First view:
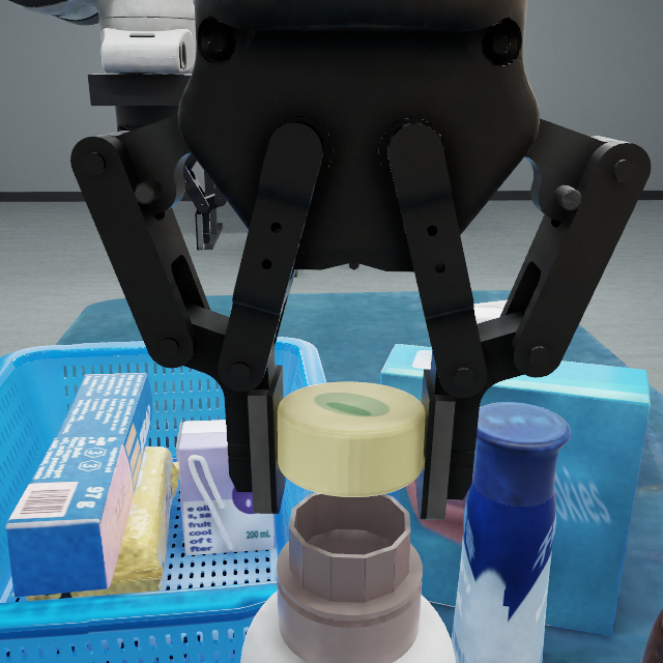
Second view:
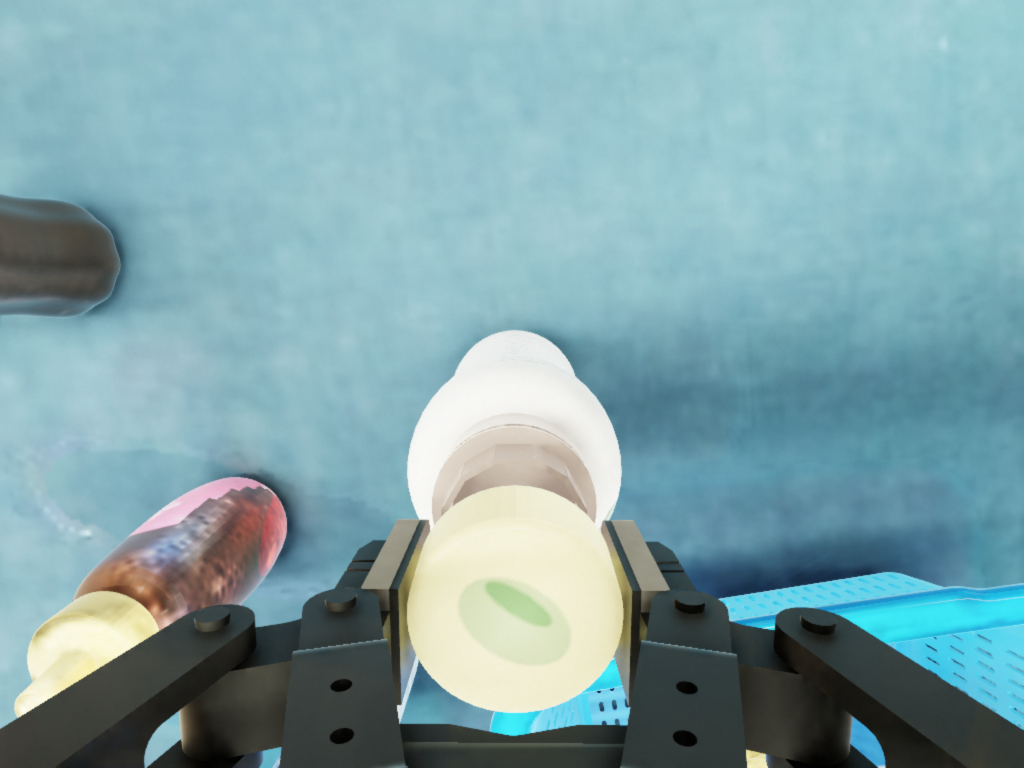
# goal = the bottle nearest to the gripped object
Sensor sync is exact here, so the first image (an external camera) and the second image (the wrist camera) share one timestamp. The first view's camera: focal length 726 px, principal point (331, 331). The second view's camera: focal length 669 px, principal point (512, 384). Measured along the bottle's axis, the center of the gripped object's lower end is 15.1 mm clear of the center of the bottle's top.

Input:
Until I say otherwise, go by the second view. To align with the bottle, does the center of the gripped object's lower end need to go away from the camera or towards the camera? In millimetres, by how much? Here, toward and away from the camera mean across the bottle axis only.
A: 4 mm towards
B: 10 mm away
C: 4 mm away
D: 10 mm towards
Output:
A
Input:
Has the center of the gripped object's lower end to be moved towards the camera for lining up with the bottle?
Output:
Yes
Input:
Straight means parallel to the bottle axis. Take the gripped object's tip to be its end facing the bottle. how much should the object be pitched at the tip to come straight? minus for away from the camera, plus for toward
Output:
-5.1°
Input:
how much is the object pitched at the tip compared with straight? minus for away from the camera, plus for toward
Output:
+5.1°
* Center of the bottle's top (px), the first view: (349, 519)
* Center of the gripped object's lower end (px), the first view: (350, 464)
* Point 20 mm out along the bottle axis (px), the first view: (350, 456)
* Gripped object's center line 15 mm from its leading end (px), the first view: (351, 414)
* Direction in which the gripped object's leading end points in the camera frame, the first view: [-0.01, 0.97, 0.26]
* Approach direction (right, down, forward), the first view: [0.00, 0.94, 0.34]
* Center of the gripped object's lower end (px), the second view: (515, 573)
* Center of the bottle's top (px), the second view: (514, 528)
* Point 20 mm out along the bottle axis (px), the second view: (514, 563)
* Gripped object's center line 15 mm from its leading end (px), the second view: (515, 613)
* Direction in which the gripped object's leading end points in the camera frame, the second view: [0.01, -0.22, 0.97]
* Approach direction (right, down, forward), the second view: [0.01, -0.14, 0.99]
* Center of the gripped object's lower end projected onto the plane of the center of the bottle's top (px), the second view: (515, 546)
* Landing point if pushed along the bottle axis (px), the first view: (349, 511)
